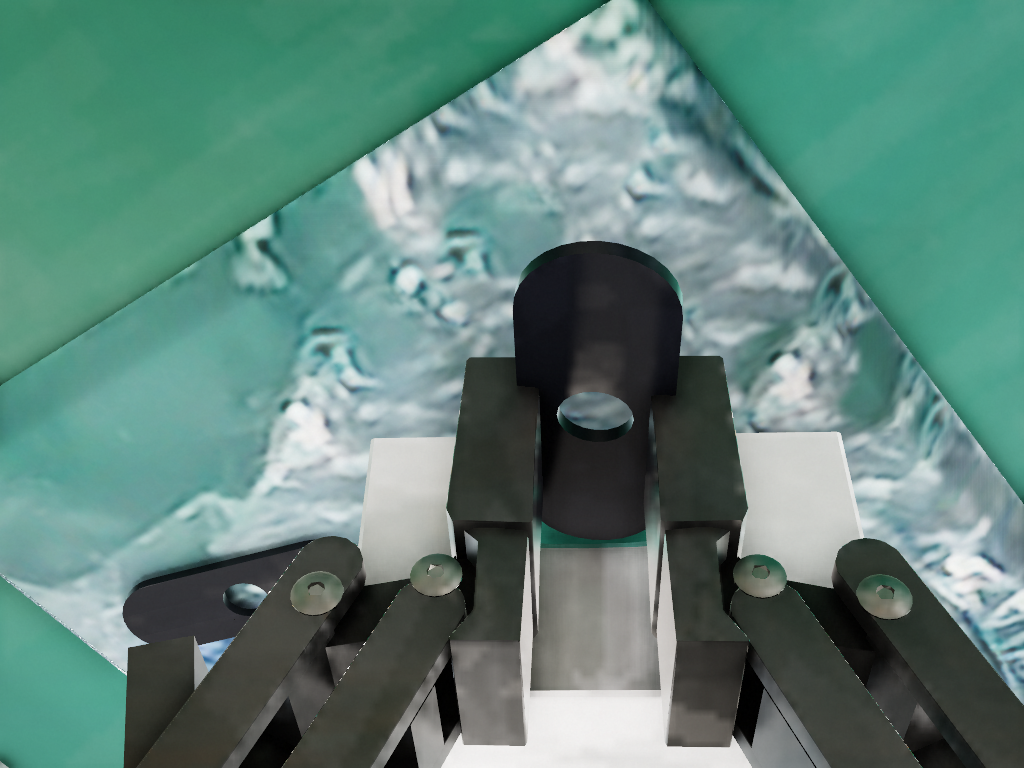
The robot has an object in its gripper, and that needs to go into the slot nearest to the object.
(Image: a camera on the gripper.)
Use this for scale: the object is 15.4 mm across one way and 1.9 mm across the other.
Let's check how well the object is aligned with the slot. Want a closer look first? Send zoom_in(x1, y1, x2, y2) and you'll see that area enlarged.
zoom_in(230, 180, 770, 720)
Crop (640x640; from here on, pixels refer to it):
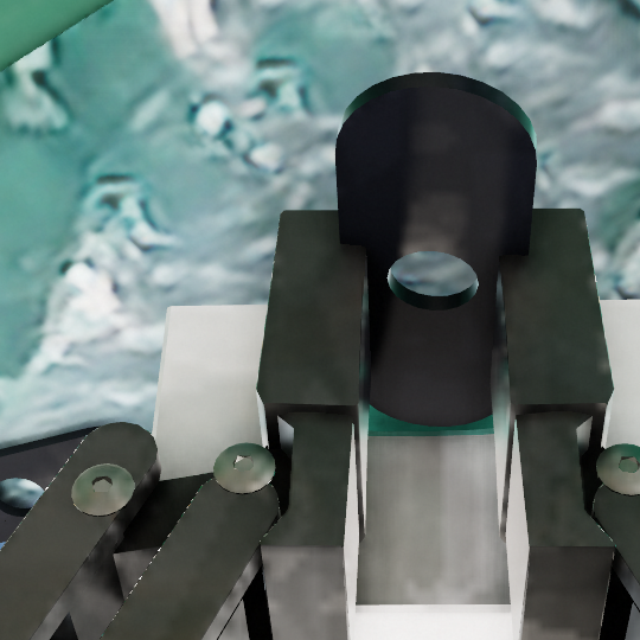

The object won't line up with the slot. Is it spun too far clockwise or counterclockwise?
It's spun 6.4° too far clockwise.

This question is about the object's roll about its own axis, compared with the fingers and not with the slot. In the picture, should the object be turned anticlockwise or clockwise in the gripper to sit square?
anticlockwise

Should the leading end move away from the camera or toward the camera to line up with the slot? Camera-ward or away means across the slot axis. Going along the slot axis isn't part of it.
Away

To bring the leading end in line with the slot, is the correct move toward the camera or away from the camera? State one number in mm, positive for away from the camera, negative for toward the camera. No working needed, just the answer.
1.9

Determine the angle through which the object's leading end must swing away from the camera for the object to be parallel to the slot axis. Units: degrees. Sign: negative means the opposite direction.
-0.4

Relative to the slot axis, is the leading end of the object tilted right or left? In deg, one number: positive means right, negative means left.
0.2

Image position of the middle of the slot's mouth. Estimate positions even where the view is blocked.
[422, 409]

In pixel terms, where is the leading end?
[430, 419]

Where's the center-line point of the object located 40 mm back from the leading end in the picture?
[436, 105]

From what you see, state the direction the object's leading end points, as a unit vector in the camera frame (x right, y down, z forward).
[0.04, 0.67, 0.74]

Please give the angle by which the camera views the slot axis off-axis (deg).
35.9 deg

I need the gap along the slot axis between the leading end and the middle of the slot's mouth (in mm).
1.0 mm

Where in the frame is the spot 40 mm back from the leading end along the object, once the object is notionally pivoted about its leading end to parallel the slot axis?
[437, 103]

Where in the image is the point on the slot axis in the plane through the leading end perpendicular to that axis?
[422, 402]

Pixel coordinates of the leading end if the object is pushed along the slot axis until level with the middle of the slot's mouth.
[430, 425]

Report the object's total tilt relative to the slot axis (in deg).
0.4 deg
